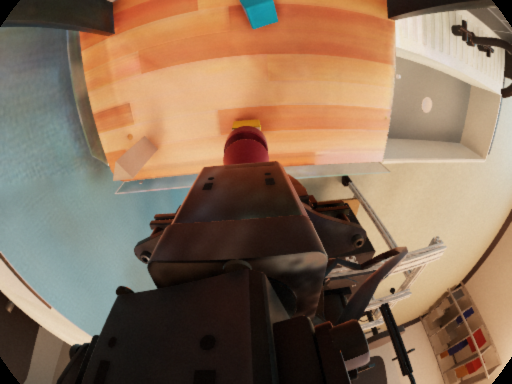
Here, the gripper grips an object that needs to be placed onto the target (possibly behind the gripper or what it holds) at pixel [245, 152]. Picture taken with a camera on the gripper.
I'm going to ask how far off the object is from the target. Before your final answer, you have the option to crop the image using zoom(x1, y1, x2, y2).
zoom(200, 110, 300, 210)
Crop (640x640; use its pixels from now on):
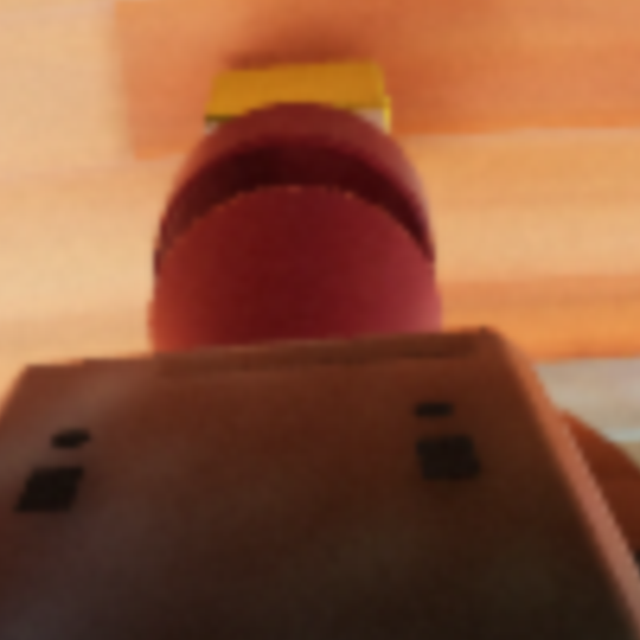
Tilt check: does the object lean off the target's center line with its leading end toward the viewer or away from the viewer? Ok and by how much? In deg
2 deg away
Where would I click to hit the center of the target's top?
(294, 272)
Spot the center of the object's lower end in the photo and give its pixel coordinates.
(295, 323)
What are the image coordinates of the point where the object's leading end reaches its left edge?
(149, 325)
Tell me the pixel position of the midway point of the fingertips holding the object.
(301, 491)
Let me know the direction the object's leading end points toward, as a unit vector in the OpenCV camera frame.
[-0.05, -0.53, 0.85]
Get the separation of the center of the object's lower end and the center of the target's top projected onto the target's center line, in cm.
1.70
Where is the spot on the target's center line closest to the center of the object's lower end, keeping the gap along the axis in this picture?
(294, 322)
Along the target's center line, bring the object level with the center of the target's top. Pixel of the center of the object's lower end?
(295, 273)
